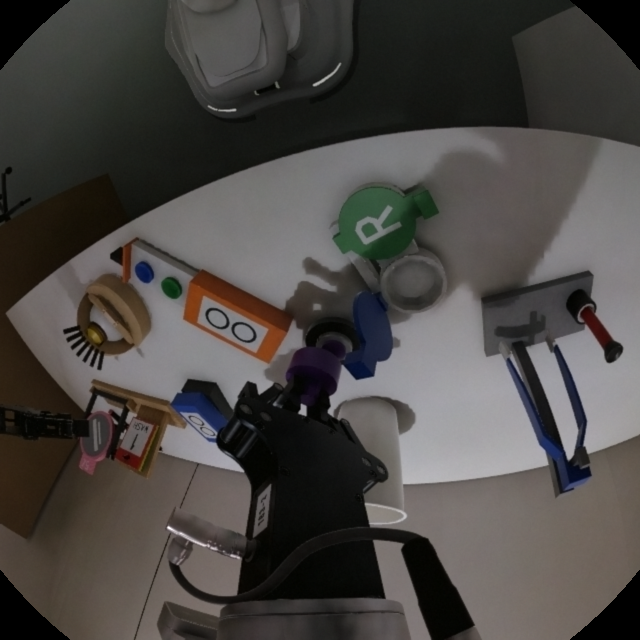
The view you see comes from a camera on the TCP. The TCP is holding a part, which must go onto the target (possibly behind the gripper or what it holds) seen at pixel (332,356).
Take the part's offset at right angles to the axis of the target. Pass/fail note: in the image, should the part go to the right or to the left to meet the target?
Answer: To the right

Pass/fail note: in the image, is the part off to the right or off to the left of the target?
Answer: Off to the left

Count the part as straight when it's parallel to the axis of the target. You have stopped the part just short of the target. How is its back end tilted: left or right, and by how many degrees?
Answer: Left, 3°

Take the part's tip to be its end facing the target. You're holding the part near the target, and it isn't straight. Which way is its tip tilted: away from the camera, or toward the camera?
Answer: toward
